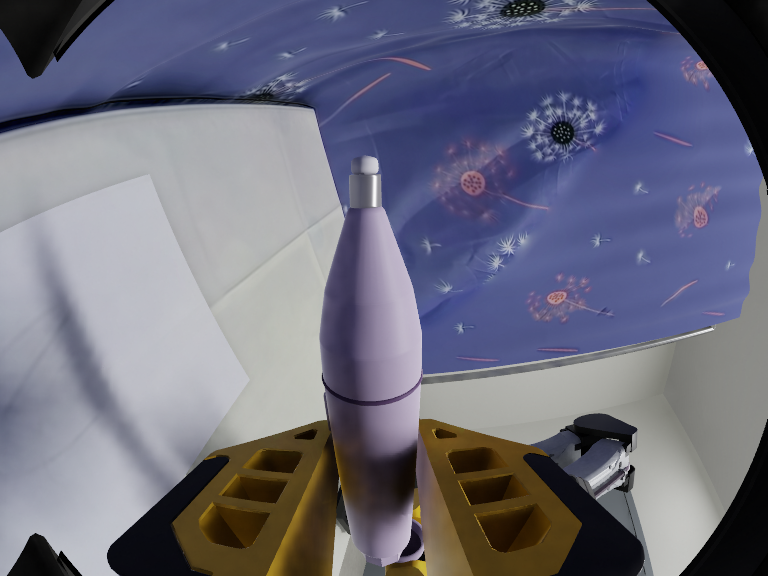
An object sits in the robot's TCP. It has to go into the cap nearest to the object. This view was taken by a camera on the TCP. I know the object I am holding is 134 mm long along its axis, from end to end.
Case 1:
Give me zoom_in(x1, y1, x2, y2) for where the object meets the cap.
zoom_in(320, 436, 460, 576)
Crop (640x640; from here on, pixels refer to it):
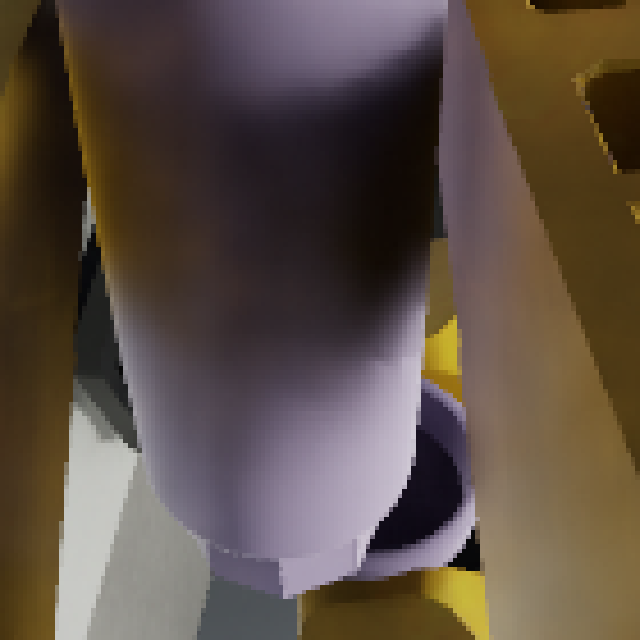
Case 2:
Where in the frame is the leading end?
(283, 516)
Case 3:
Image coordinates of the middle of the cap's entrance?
(373, 464)
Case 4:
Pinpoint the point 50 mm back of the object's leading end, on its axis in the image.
(264, 202)
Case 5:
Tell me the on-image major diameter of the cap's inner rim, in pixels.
199 px
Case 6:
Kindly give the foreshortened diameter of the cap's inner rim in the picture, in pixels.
172 px
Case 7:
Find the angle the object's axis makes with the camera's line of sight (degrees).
25°
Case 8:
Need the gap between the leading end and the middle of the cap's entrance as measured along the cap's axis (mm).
7.0 mm
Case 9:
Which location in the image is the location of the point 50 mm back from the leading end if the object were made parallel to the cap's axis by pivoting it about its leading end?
(265, 315)
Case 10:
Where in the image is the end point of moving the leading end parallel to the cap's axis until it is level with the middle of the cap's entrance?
(284, 534)
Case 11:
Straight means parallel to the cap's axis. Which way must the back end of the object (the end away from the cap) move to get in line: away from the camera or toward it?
Toward it
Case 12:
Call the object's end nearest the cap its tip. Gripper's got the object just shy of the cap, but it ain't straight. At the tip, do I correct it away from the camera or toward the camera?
Away
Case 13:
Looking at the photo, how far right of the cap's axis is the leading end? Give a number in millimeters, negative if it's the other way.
-7.9
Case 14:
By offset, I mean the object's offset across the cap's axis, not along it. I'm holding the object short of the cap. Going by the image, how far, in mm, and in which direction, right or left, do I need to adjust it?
7.9 mm, right
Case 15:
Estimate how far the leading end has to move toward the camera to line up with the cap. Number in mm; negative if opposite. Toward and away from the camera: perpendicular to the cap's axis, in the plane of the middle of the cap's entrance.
-7.4
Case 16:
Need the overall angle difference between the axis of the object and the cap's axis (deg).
10°
